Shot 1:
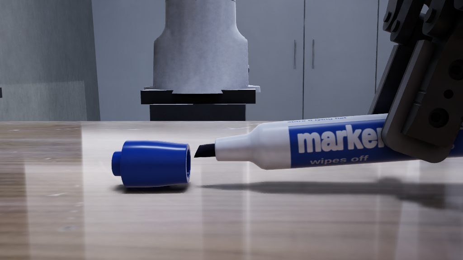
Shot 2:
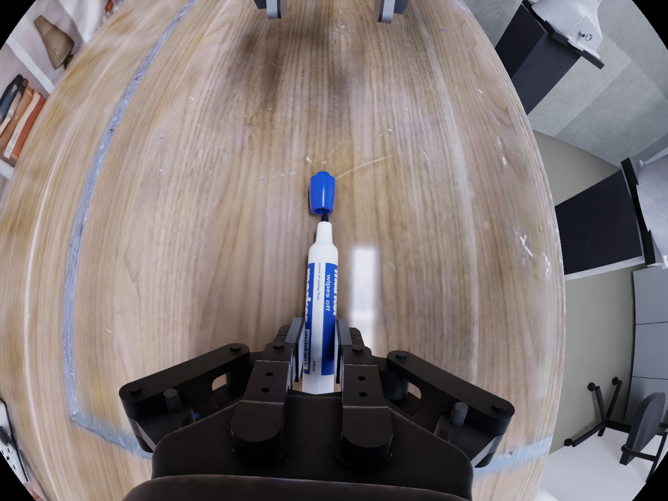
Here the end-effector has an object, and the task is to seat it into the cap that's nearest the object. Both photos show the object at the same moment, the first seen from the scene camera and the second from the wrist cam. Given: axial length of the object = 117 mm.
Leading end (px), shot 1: (193, 153)
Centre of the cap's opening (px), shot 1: (188, 163)
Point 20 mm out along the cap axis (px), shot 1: (240, 163)
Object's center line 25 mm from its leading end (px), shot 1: (258, 149)
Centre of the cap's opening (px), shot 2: (321, 211)
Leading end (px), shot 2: (324, 212)
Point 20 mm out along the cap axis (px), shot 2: (321, 240)
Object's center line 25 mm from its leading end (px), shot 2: (322, 248)
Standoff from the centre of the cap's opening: 2 mm
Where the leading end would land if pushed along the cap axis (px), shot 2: (324, 209)
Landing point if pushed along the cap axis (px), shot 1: (188, 153)

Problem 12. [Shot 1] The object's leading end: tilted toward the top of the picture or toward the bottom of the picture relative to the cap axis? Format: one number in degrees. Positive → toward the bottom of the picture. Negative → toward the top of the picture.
4

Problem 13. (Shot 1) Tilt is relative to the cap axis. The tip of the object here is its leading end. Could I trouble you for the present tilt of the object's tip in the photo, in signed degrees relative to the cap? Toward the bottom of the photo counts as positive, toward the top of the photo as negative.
+4°

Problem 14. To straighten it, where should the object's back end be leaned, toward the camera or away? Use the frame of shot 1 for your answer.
It should be leaned away from the camera.

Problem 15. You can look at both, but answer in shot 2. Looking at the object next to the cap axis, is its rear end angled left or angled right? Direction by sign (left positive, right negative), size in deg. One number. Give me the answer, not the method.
1

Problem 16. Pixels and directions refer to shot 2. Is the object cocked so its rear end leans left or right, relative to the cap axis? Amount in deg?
1° left
